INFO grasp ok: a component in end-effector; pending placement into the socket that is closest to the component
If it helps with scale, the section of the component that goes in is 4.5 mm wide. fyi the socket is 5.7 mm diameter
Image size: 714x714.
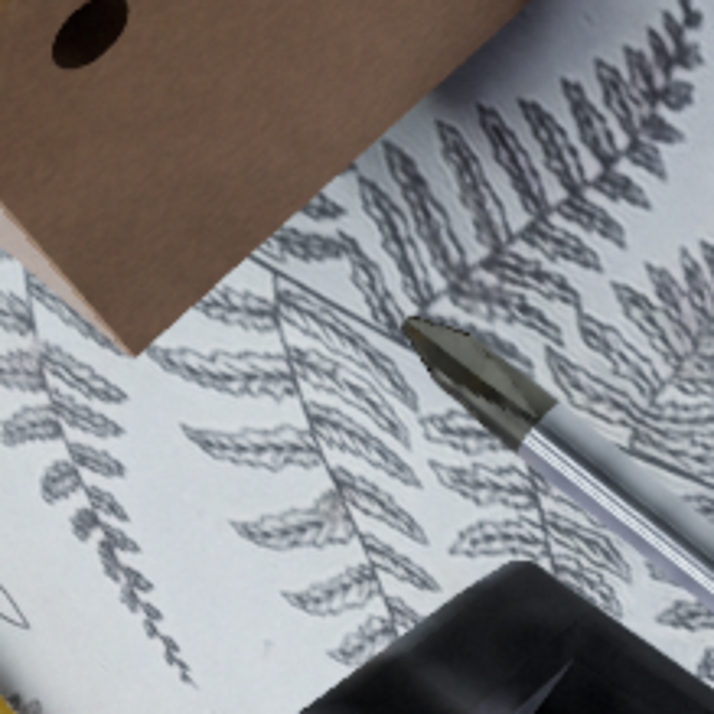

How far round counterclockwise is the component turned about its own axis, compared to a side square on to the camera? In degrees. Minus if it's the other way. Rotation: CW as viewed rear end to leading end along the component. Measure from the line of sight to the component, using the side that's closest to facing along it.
-10
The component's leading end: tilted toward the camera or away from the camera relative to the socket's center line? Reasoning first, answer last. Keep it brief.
Leading end at (406,321)
20 mm back along its center line: (671,534)
If it were straight, that would be at (658,546)
The difference has a component of 2.7 px away from the camera
At about 2.29 px/mm, that's 2.7 / 2.29 = 1.2 mm
Its rear end leans asin(1.2 / 20) = 3° that way, so its leading end points toward the camera
=> toward
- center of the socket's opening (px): (90,32)
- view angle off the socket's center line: 65 degrees
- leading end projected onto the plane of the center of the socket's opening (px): (90,39)
